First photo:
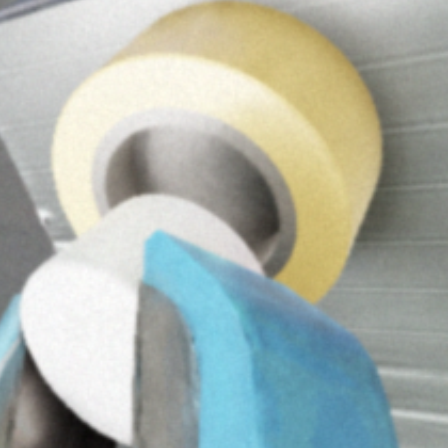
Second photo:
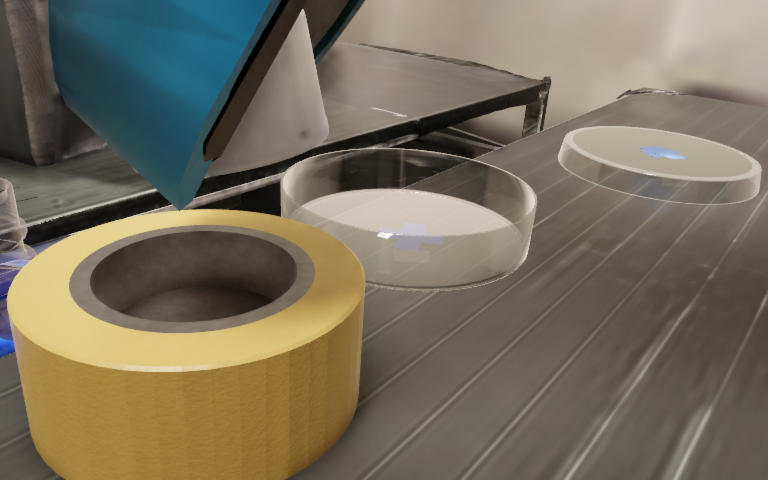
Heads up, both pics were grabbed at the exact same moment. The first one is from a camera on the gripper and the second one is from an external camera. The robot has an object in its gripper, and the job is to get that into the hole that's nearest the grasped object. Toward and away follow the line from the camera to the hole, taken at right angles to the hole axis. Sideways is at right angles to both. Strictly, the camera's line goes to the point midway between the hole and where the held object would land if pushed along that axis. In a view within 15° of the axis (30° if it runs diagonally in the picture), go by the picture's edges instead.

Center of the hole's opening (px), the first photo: (187, 209)
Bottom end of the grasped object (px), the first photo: (179, 289)
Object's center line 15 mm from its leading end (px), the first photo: (135, 329)
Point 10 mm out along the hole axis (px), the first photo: (169, 235)
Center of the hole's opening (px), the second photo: (197, 270)
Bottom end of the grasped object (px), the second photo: (233, 146)
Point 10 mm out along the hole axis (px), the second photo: (195, 227)
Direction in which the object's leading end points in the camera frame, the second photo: [0.13, 0.91, 0.40]
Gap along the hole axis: 26.1 mm
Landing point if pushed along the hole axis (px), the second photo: (236, 259)
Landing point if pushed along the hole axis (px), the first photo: (227, 214)
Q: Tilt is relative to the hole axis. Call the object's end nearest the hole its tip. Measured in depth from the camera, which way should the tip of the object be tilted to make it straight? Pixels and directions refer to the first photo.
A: Toward the camera
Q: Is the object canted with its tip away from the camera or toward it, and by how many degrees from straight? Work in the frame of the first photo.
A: Tip away from the camera, 2°
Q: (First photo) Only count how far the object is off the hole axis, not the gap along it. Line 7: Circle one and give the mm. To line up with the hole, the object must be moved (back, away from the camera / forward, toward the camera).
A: Back, away from the camera, 5.2 mm
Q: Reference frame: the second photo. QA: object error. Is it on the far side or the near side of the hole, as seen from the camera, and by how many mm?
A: Far side, 4.5 mm
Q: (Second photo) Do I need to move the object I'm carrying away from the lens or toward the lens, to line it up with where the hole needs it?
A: I need to move it toward the lens.
